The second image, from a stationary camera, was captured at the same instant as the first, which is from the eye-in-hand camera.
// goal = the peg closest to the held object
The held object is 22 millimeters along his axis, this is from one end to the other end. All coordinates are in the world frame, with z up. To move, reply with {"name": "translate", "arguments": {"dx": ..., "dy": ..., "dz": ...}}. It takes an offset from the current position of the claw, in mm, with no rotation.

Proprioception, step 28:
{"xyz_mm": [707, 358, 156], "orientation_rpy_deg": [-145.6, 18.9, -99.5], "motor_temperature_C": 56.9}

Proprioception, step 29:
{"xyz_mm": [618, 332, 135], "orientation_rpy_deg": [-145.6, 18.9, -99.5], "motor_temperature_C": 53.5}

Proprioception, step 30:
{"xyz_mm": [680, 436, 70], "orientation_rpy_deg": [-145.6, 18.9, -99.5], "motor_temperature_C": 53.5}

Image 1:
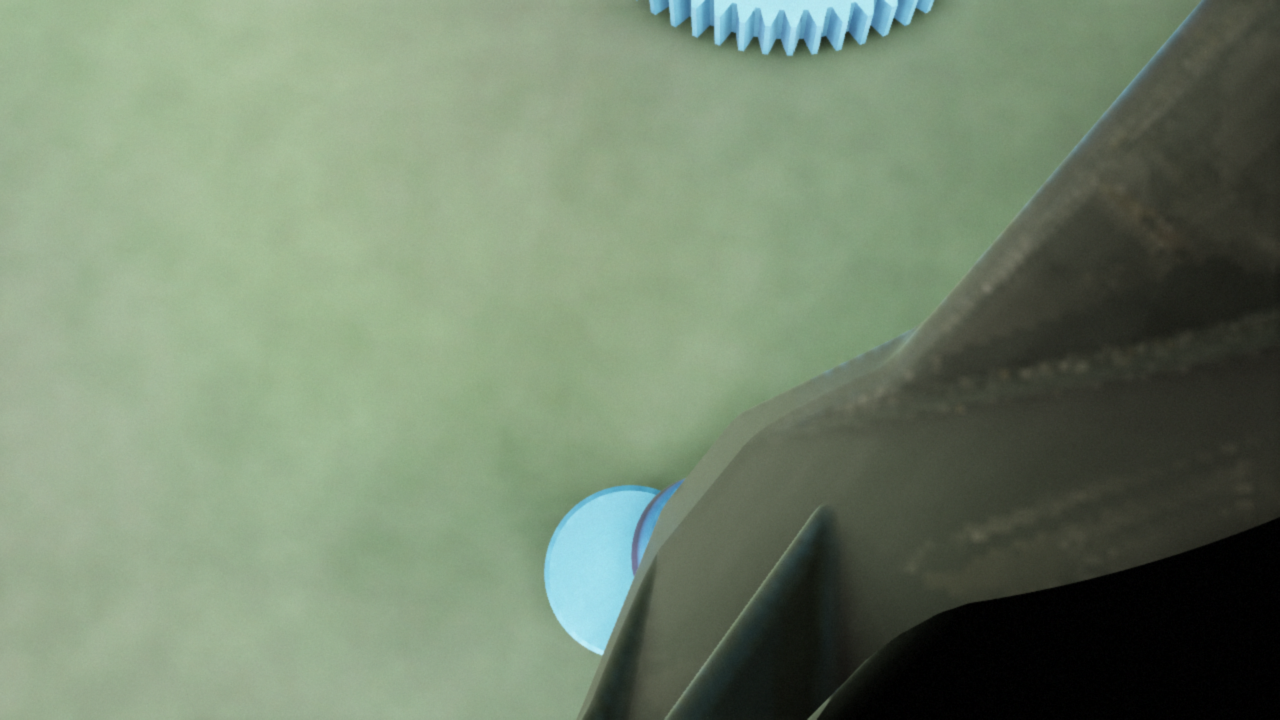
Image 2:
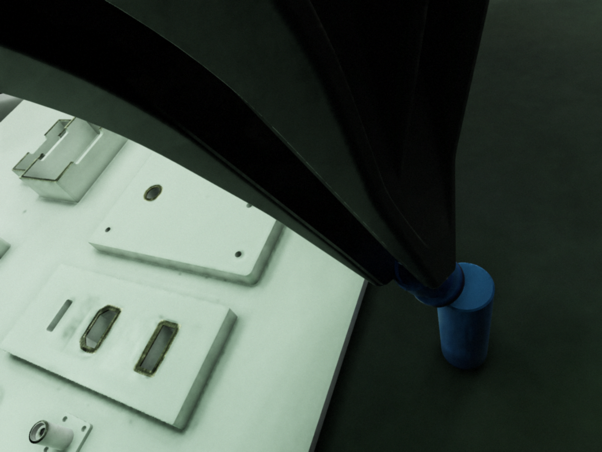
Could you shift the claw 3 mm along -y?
{"name": "translate", "arguments": {"dx": 0, "dy": -3, "dz": 0}}
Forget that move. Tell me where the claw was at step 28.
[707, 358, 156]
